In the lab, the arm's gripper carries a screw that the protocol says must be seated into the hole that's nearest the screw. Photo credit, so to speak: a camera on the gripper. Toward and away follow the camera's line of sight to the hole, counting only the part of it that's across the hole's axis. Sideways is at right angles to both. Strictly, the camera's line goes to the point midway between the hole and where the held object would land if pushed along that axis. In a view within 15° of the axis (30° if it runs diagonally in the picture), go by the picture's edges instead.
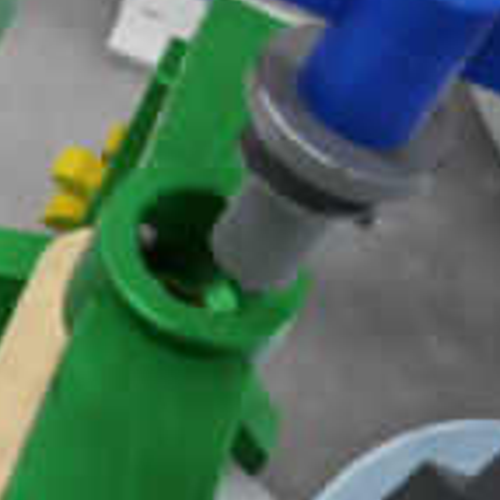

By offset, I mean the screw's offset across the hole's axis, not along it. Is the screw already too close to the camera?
Yes
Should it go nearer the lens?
No
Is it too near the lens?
Yes
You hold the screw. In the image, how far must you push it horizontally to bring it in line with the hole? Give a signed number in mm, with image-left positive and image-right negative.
+6 mm
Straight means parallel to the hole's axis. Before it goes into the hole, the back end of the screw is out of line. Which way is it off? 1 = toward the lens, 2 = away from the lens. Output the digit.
2
